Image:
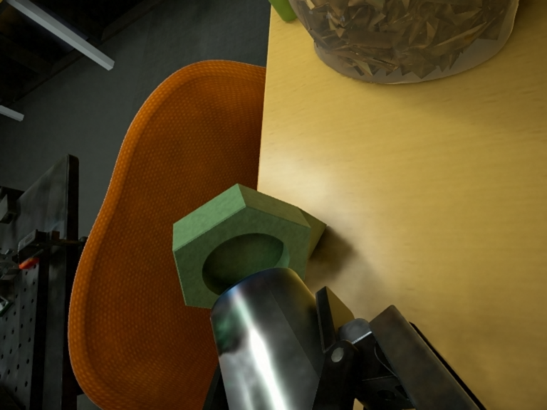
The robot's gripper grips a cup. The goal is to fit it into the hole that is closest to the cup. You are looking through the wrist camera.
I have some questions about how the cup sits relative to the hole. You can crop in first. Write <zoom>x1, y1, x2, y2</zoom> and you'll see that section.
<zoom>120, 140, 390, 410</zoom>
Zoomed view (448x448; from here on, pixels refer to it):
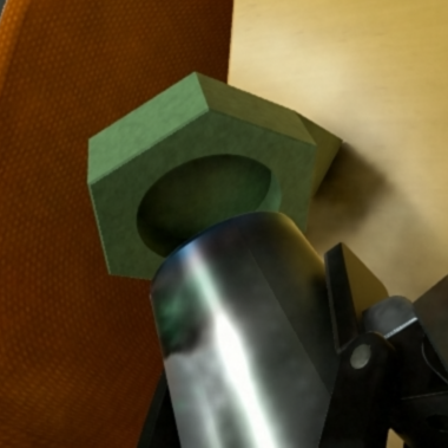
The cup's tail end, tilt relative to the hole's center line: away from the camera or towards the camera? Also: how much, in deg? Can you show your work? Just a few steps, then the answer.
If it were straight, the cup would be seen about 53° from end-on
It's seen about 66° from end-on
Its tail end leans 66 - 53 = 13° away from the camera, so its leading end points towards the camera
Answer: away, 13°
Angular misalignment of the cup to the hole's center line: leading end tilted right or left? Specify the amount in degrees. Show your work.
Leading end at [223, 257]
50 mm back along its center line: [295, 413]
If it were straight, that would be at [267, 415]
The difference has a component of 28.5 px right
At about 3.82 px/mm, that's 28.5 / 3.82 = 7.5 mm
Its tail end leans asin(7.5 / 50) = 9° that way, so its leading end points left
Answer: left, 9°
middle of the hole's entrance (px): [211, 212]
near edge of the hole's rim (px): [196, 158]
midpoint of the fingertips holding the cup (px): [270, 315]
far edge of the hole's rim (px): [224, 257]
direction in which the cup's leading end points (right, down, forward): [-0.44, -0.65, 0.62]
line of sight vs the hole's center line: 47°
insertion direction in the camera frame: [-0.28, -0.53, 0.80]
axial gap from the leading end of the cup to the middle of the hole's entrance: 21.3 mm
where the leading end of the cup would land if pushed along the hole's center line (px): [211, 212]
